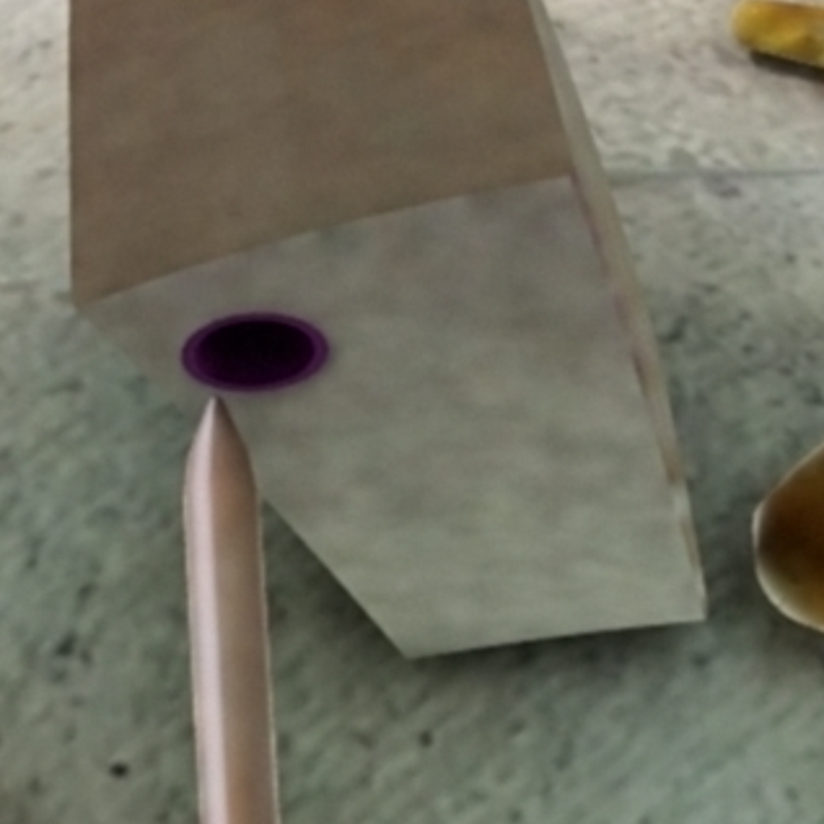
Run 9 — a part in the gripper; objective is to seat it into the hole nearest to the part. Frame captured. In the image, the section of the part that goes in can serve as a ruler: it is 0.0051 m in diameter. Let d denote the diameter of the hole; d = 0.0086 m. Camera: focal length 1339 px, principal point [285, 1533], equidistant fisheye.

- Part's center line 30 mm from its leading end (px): [235, 769]
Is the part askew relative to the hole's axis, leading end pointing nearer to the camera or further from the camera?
Nearer
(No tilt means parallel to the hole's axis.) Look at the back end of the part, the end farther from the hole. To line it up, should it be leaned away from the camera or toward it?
Toward it
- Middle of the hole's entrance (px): [254, 353]
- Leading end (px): [215, 400]
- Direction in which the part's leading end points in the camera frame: [-0.05, -0.96, -0.29]
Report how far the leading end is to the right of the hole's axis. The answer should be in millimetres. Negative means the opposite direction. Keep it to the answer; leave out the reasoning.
-3.0
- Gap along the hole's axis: 4.1 mm
